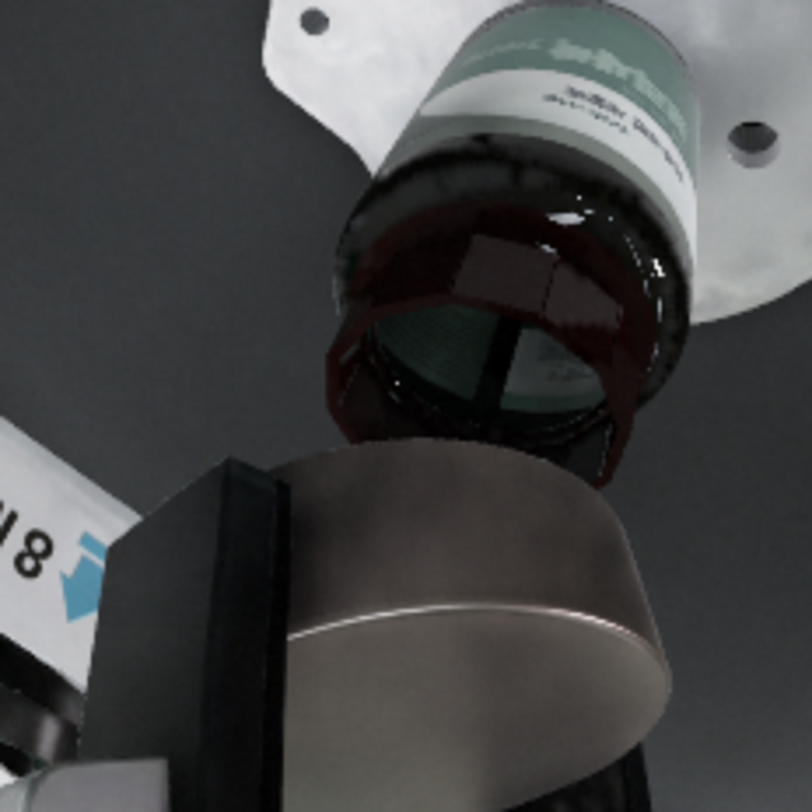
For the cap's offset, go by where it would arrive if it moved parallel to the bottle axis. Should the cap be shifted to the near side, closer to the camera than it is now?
No
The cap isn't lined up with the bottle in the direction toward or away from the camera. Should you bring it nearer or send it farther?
Farther
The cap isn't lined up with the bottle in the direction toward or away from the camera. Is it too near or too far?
Too near
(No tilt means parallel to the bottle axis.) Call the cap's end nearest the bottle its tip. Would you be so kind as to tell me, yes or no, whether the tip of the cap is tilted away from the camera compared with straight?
Yes
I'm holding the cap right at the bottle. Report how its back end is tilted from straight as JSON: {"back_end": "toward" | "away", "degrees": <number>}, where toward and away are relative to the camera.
{"back_end": "toward", "degrees": 6}
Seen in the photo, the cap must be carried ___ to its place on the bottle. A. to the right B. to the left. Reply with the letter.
A
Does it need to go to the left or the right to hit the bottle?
right
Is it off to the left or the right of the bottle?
left
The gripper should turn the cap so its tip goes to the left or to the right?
So the tip goes to the right.
